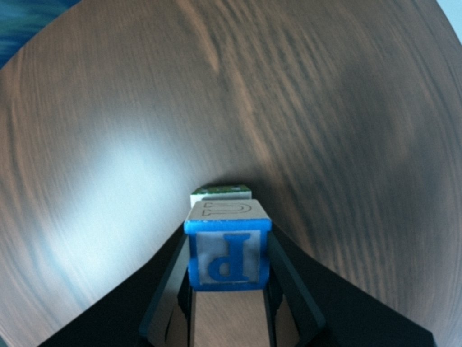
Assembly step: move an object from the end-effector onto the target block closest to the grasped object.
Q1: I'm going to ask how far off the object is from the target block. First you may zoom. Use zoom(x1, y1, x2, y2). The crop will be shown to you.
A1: zoom(150, 160, 290, 300)
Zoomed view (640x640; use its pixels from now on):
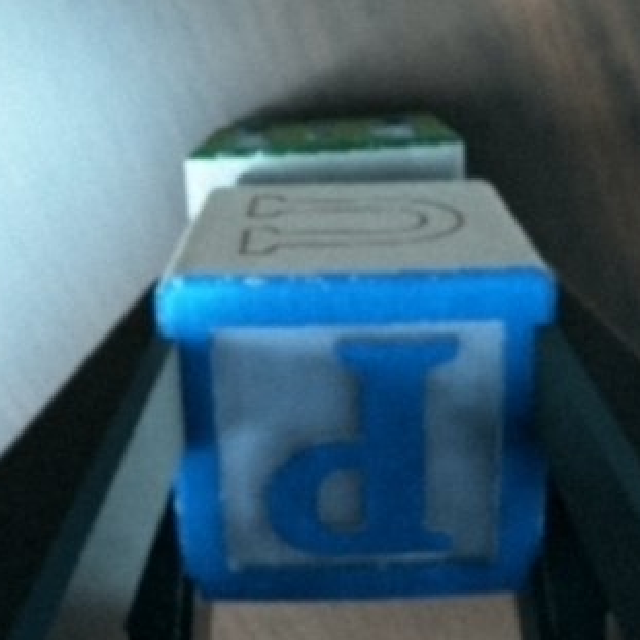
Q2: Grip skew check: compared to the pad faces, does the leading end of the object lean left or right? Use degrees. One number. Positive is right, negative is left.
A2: 0
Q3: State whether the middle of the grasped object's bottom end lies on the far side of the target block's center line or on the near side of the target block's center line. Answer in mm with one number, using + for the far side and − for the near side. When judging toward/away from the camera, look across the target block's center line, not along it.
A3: +3
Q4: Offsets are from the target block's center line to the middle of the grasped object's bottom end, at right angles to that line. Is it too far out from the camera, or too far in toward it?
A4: Too far out from the camera, 3 mm.
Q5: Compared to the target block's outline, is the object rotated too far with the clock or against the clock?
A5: with
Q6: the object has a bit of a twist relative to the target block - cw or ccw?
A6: cw
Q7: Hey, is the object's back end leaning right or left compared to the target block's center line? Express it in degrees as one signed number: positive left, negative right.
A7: 0
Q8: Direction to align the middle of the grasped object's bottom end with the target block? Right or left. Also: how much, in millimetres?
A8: 2 mm left
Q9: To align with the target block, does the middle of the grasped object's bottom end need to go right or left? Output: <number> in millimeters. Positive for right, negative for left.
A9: -2
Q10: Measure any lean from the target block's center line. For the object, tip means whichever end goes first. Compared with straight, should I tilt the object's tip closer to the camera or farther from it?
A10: Farther from the camera.
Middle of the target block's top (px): x=332, y=283
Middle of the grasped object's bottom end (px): x=351, y=318
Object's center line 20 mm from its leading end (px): x=356, y=399
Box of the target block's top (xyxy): [183, 134, 475, 419]
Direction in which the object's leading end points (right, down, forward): [-0.04, -0.11, 0.99]
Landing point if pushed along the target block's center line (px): x=351, y=311
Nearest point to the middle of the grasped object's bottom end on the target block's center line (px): x=332, y=289
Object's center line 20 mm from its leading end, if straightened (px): x=357, y=383
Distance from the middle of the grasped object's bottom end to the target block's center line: 4 mm
